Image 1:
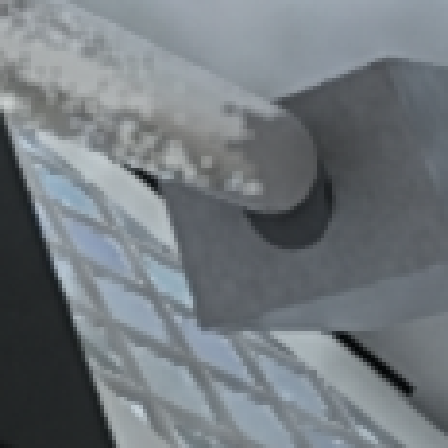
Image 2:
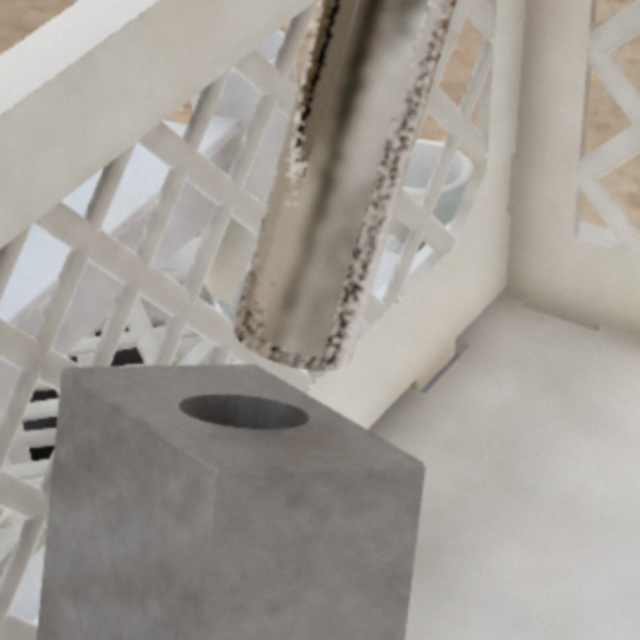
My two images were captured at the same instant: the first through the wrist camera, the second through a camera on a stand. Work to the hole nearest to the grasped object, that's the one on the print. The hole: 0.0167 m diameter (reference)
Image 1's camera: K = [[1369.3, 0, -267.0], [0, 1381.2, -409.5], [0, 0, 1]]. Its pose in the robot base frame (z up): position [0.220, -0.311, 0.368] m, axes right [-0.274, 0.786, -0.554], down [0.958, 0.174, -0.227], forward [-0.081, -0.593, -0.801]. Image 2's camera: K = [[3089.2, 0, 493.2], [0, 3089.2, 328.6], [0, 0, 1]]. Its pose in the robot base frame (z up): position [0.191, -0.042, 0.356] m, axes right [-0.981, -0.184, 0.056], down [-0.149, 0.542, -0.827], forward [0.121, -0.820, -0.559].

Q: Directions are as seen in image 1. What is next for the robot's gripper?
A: Swing the grasped object's rear end 7° down in the image and 12° away from the camera, pivoting on its leading end. Shift the grasped object 4.7 mm down in the image and 4.0 mm away from the camera. Then push it straight in.
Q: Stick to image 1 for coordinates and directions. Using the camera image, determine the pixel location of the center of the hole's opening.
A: (284, 192)
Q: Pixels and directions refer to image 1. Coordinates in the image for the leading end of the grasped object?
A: (265, 157)
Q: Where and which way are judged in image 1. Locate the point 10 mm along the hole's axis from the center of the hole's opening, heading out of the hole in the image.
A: (246, 188)
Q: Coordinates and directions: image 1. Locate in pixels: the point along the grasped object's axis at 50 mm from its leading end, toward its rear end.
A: (109, 90)
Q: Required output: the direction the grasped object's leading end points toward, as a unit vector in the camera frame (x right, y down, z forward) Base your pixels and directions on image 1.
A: [0.65, 0.43, 0.63]
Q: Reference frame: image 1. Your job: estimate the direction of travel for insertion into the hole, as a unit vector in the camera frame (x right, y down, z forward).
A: [0.81, 0.28, 0.52]
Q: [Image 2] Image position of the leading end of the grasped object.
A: (292, 341)
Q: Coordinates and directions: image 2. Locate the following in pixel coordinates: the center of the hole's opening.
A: (244, 411)
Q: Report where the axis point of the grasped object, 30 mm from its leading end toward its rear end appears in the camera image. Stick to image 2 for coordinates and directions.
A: (353, 126)
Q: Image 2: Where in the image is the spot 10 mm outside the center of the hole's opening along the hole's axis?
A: (252, 336)
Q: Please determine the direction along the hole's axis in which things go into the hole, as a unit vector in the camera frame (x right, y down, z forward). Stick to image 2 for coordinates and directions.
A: [-0.12, 0.97, 0.22]
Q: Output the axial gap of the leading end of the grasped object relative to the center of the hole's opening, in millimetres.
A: 10.6 mm
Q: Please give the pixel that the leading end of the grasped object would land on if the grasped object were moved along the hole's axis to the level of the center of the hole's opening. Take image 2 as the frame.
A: (283, 422)
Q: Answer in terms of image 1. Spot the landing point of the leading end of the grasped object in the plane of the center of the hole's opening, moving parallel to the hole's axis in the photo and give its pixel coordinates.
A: (305, 161)
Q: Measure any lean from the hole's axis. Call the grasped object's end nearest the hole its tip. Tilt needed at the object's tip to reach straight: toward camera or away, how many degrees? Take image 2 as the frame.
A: Toward, 11°
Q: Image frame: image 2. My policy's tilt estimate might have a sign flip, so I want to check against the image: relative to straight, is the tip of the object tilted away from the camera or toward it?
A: The tip is tilted away from the camera.
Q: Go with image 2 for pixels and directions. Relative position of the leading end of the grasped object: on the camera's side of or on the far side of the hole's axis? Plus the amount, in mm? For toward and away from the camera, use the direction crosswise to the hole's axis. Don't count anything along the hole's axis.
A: camera's side, 3.3 mm
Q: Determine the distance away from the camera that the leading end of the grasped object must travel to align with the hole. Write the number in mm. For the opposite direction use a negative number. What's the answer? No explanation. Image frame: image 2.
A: 3.3
